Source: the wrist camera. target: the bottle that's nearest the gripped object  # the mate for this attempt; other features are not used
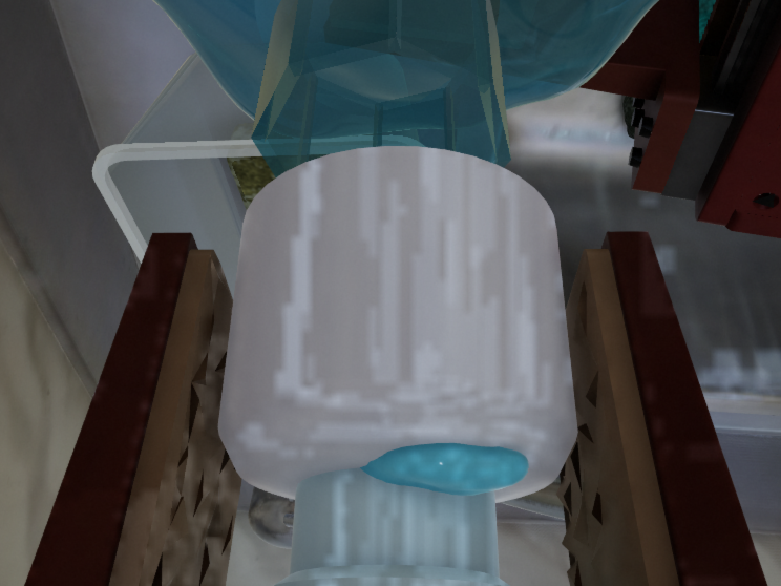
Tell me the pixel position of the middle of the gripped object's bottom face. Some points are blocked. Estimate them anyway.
(398, 246)
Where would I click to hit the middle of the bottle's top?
(382, 148)
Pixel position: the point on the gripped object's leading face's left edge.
(244, 243)
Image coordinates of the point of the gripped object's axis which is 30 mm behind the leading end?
(396, 564)
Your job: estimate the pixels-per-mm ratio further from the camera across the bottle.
7.5
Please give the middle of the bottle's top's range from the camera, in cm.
7.2 cm
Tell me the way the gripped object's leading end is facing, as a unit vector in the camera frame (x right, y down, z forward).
[0.01, -0.88, 0.48]
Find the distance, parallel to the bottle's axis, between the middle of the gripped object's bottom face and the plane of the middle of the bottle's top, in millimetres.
7 mm
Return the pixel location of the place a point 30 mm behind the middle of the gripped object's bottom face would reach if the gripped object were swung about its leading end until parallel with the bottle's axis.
(393, 555)
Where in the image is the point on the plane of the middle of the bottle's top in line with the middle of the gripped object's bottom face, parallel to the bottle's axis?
(399, 194)
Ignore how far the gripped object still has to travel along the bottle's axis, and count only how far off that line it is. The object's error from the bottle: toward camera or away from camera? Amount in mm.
Away from camera, 6 mm.
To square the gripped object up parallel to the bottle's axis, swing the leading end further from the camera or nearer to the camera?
Further
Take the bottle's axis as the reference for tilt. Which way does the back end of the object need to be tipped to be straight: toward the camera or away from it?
The back end needs to be tipped toward the camera.
